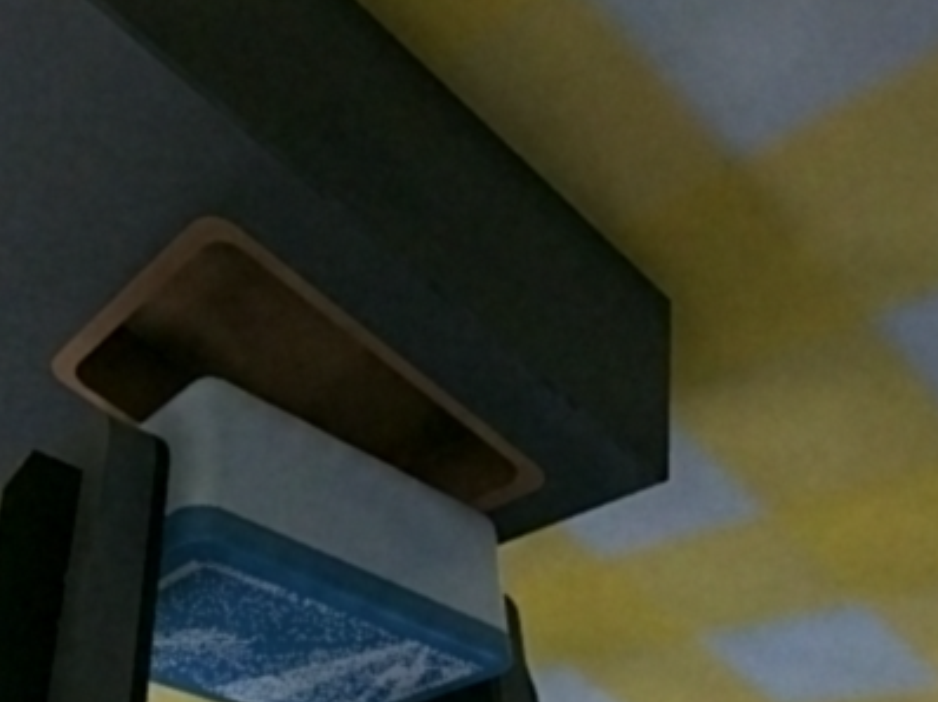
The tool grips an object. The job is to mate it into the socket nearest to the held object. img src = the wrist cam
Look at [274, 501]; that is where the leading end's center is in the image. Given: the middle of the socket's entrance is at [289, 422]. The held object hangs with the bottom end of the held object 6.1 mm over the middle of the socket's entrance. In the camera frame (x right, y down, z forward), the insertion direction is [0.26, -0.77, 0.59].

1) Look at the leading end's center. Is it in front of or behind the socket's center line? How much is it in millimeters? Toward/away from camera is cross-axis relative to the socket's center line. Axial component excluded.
6.9 mm behind
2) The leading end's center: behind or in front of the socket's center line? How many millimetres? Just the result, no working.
6.9 mm behind
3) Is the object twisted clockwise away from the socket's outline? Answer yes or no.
Yes
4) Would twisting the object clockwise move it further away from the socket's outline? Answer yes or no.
Yes
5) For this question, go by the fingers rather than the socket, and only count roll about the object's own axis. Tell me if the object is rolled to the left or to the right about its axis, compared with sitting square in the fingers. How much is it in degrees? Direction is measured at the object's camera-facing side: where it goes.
0°
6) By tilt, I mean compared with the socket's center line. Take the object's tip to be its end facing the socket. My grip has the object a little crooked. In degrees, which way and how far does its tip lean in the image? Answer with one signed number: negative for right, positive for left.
14°
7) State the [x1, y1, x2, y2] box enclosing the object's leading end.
[48, 360, 499, 599]
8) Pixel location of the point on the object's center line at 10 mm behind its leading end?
[273, 579]
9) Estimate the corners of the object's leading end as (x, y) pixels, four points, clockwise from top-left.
[48, 489], [206, 360], [499, 513], [321, 599]
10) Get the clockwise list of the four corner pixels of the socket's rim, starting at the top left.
[66, 374], [219, 230], [529, 475], [339, 558]
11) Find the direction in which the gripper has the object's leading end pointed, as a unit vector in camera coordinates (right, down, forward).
[0.04, -0.83, 0.56]
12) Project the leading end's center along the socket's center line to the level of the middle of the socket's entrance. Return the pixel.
[287, 460]
